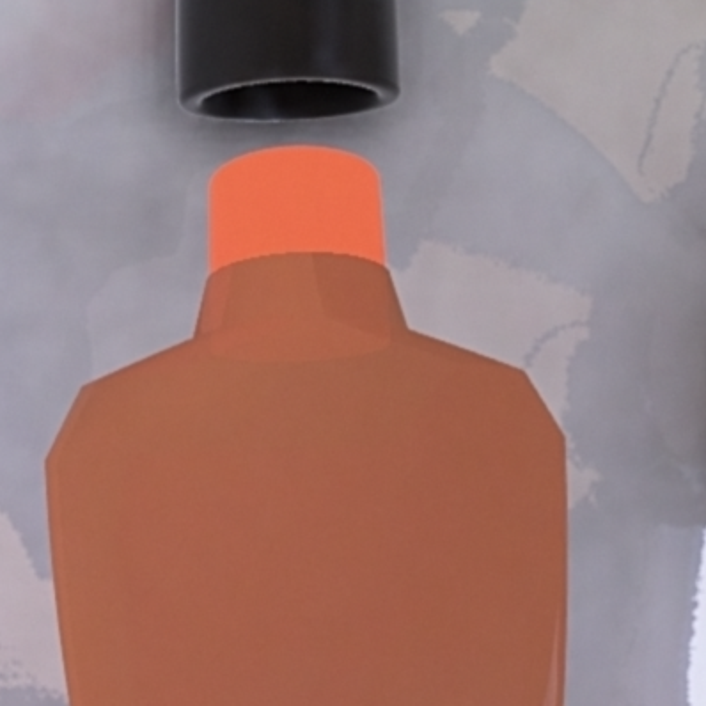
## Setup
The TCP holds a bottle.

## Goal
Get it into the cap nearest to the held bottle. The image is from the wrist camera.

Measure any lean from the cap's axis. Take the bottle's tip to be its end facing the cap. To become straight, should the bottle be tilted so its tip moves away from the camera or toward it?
It should be tilted so its tip moves toward the camera.
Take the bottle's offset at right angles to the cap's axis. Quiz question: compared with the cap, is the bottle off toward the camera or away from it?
Toward it
